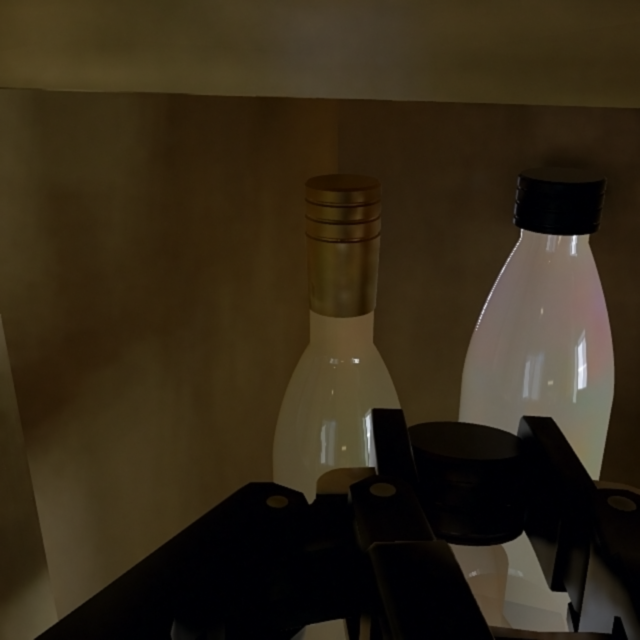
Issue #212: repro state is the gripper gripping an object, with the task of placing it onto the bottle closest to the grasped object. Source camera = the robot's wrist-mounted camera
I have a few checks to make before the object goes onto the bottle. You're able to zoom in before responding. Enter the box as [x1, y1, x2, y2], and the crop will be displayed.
[310, 380, 530, 600]
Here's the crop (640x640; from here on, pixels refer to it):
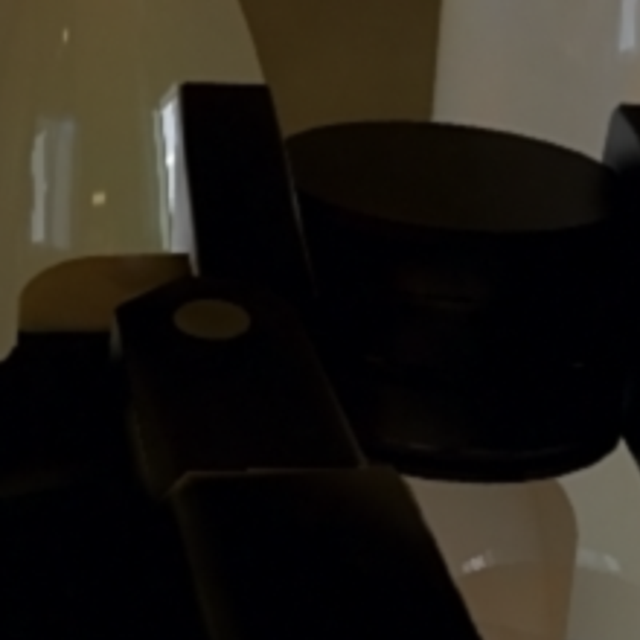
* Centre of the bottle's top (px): (412, 508)
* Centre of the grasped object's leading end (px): (430, 400)
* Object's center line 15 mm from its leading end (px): (444, 218)
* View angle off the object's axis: 67°
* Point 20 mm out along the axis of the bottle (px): (430, 293)
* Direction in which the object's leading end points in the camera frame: [-0.04, 0.99, 0.14]
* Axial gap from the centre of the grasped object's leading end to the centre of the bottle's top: 5.7 mm
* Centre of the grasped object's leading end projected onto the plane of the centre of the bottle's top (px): (425, 458)
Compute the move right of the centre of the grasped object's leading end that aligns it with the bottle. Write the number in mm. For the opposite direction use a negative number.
-0.7
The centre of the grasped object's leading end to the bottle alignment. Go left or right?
Left
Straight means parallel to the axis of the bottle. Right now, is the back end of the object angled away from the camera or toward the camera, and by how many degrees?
Away from the camera, 14 degrees
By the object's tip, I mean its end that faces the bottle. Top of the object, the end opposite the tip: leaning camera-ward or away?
Away
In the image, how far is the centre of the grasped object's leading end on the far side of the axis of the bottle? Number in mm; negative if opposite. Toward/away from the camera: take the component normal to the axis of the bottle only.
6.2
